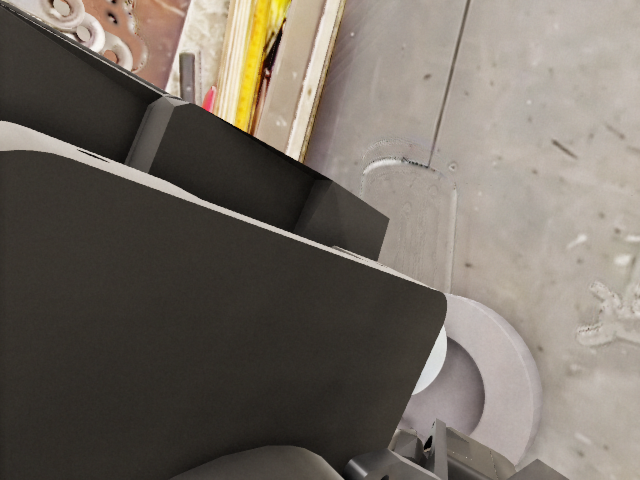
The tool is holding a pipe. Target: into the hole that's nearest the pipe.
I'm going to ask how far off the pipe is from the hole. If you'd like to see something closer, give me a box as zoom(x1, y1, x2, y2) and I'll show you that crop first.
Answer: zoom(260, 150, 590, 480)
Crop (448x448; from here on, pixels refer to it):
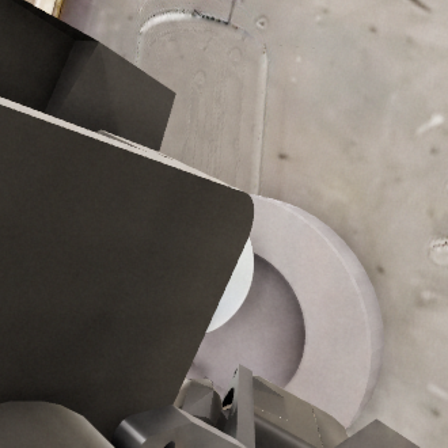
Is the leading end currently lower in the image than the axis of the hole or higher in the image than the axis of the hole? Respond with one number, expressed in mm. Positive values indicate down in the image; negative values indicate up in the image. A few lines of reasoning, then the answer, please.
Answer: Leading end at (183, 260), hole at (227, 322)
Gap along the axis ≈ 8.5 mm
Pushed straight in, it lands at (190, 260)
Its miss has a component of 65.7 px up in the image
Scale that way ≈ 2.04 px/mm
Offset = 65.7 / 2.04 = 32.2 mm
=> -32.2
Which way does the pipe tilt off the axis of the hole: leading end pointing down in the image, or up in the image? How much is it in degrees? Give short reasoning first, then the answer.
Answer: Leading end at (183, 260)
10 mm back along its center line: (174, 259)
If it were straight, that would be at (174, 260)
The difference has a component of 0.8 px up in the image
At about 2.04 px/mm, that's 0.8 / 2.04 = 0.4 mm
Its rear end leans asin(0.4 / 10) = 2° that way, so its leading end points down in the image
=> 2° down
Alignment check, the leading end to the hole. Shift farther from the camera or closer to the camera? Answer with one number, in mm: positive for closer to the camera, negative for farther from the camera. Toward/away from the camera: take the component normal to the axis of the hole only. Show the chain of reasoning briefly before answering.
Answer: Leading end at (183, 260), hole at (227, 322)
Gap along the axis ≈ 8.5 mm
Pushed straight in, it lands at (190, 260)
Its miss has a component of 25.6 px farther from the camera
Scale that way ≈ 1.78 px/mm
Offset = 25.6 / 1.78 = 14.4 mm
=> 14.4
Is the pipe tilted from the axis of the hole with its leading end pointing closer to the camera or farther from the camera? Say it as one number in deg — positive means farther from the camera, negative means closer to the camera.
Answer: 2
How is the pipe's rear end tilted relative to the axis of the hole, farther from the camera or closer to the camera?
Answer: closer
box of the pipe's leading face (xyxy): [122, 189, 254, 335]
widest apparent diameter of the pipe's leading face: 146 px
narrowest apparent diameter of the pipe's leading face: 132 px
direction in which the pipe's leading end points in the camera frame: [0.58, 0.23, 0.78]
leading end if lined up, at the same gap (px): (220, 323)
